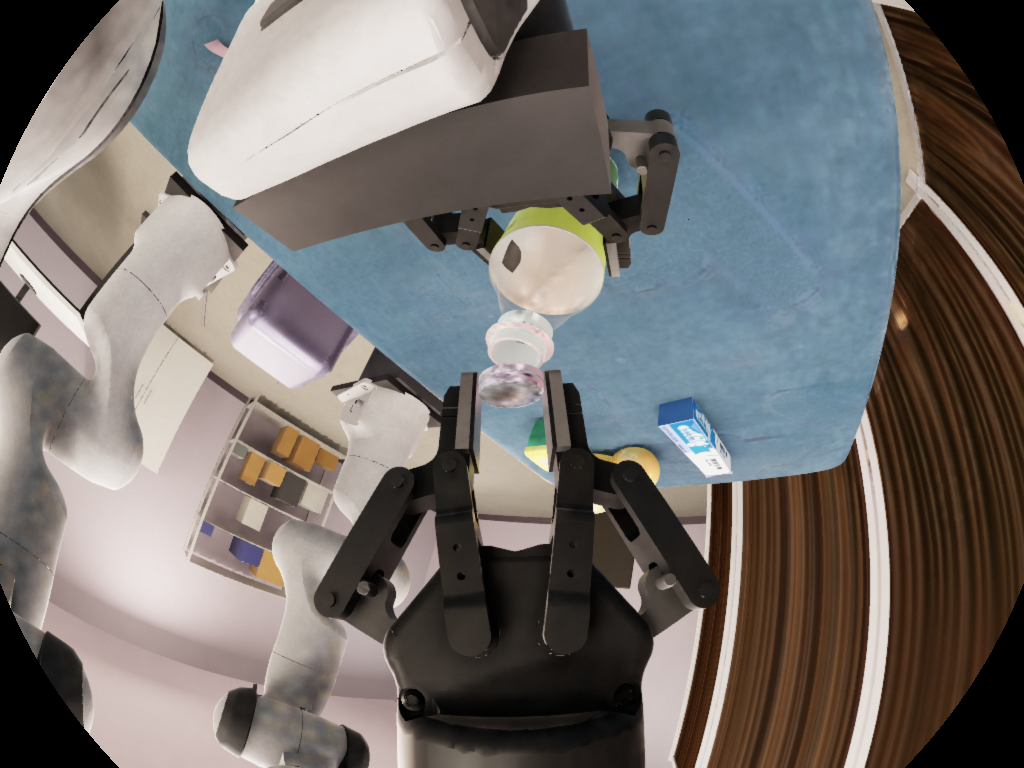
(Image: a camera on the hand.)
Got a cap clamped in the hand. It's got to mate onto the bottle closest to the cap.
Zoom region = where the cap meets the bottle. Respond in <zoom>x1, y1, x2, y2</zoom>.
<zoom>460, 310, 560, 410</zoom>
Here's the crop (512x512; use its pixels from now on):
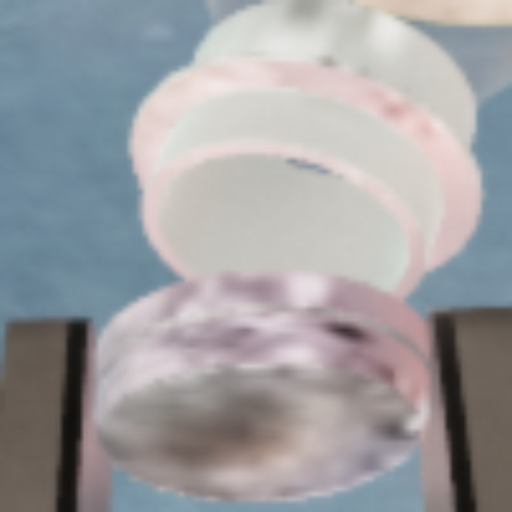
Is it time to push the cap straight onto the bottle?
No. Tilt the cap's back end 15° left and 3° to the near side, pivoting on its leading end. Move the cap 1.0 mm left and 3.8 mm to the near side. Then guide it straight on.
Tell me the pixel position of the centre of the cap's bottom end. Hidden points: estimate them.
(263, 352)
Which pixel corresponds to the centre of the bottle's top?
(281, 239)
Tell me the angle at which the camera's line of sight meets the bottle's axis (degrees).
54°
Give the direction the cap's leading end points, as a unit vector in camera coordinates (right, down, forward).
[-0.03, -0.89, 0.45]
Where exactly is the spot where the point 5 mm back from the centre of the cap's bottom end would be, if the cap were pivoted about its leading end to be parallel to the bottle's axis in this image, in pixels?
(250, 402)
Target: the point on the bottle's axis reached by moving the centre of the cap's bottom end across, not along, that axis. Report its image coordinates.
(258, 325)
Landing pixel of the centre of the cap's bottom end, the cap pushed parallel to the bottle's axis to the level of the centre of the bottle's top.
(286, 267)
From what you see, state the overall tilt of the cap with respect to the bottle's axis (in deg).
15°
